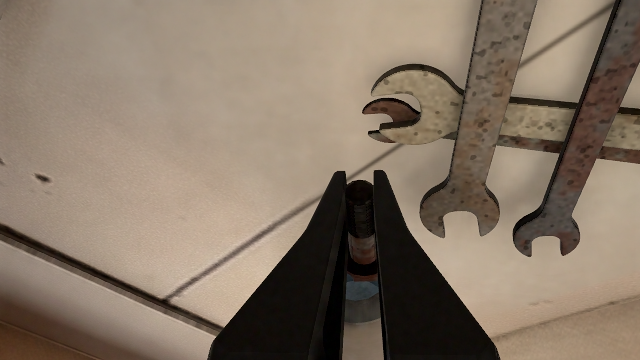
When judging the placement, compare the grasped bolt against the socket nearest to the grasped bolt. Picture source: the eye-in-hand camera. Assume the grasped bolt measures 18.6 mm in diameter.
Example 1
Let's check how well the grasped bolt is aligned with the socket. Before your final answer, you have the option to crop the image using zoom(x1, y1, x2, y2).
zoom(260, 150, 440, 330)
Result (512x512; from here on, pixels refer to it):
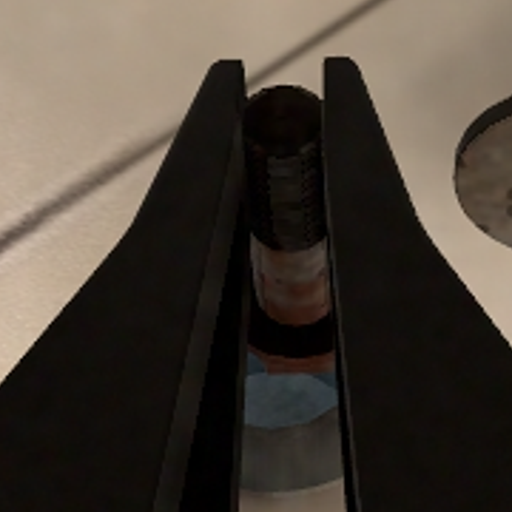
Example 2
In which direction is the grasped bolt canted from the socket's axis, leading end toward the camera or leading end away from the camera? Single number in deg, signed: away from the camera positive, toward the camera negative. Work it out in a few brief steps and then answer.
Leading end at (299, 328)
30 mm back along its center line: (288, 190)
If it were straight, that would be at (293, 185)
The difference has a component of 4.1 px toward the camera
At about 7.15 px/mm, that's 4.1 / 7.15 = 0.6 mm
Its tail end leans asin(0.6 / 30) = 1° that way, so its leading end points away from the camera
Answer: 1
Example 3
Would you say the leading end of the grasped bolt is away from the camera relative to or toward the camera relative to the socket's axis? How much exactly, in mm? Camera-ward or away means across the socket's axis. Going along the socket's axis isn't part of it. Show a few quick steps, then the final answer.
Leading end at (299, 328), socket at (272, 347)
Gap along the axis ≈ 1.3 mm
Pushed straight in, it lands at (299, 334)
Its miss has a component of 12.1 px away from the camera
Scale that way ≈ 6.81 px/mm
Offset = 12.1 / 6.81 = 1.8 mm
Answer: Away, 1.8 mm
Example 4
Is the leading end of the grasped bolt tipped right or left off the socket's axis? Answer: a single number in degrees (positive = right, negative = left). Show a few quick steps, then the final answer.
Leading end at (299, 328)
30 mm back along its center line: (288, 190)
If it were straight, that would be at (293, 185)
The difference has a component of 4.9 px left
At about 8.95 px/mm, that's 4.9 / 8.95 = 0.5 mm
Its tail end leans asin(0.5 / 30) = 1° that way, so its leading end points right
Answer: 1
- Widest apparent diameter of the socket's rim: 178 px
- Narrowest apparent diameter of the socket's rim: 153 px
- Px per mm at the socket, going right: 7.9
